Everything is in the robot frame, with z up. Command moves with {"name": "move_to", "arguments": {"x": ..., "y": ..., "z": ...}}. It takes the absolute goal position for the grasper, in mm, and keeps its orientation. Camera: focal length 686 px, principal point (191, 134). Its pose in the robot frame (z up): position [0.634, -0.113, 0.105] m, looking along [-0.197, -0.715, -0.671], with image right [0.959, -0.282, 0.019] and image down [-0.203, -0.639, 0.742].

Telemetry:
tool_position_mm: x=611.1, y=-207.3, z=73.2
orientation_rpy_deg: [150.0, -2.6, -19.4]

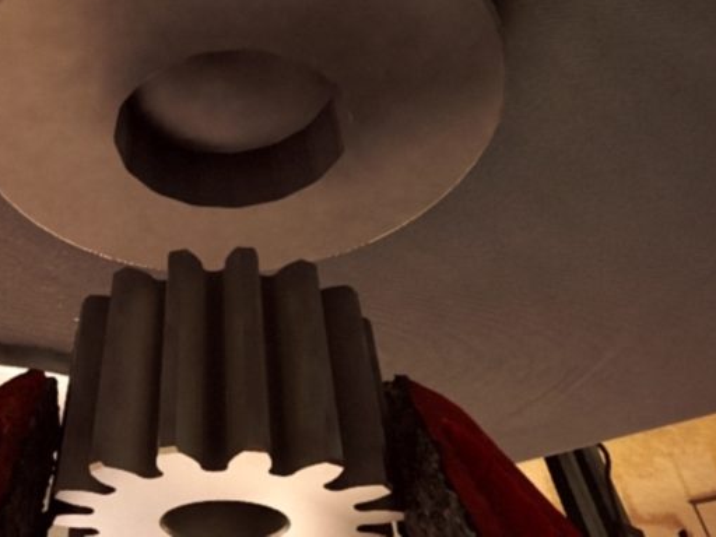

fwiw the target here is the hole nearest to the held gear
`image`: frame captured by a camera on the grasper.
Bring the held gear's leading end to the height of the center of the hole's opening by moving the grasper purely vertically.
{"name": "move_to", "arguments": {"x": 611.1, "y": -207.3, "z": 33.8}}

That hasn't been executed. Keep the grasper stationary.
{"name": "move_to", "arguments": {"x": 611.1, "y": -207.3, "z": 73.2}}
